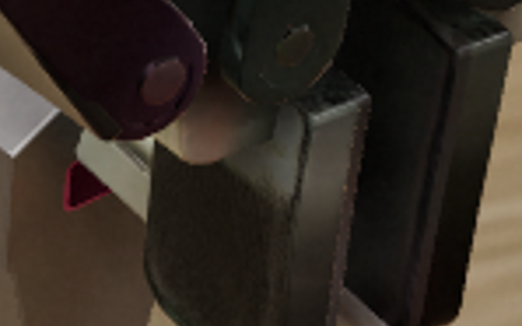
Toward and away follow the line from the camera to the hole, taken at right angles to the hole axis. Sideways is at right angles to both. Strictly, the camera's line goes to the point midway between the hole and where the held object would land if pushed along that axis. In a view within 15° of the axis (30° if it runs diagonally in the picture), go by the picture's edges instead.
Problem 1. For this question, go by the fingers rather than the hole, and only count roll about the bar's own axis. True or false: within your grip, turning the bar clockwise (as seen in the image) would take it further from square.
True
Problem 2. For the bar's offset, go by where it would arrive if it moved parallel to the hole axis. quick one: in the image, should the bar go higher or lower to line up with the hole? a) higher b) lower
b
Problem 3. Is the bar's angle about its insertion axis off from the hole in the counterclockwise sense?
No.
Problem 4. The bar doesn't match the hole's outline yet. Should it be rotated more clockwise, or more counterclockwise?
It should be rotated more counterclockwise.
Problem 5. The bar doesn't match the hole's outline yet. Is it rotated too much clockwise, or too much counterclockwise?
It's rotated too much clockwise.
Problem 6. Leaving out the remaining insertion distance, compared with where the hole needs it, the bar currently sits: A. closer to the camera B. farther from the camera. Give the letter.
A
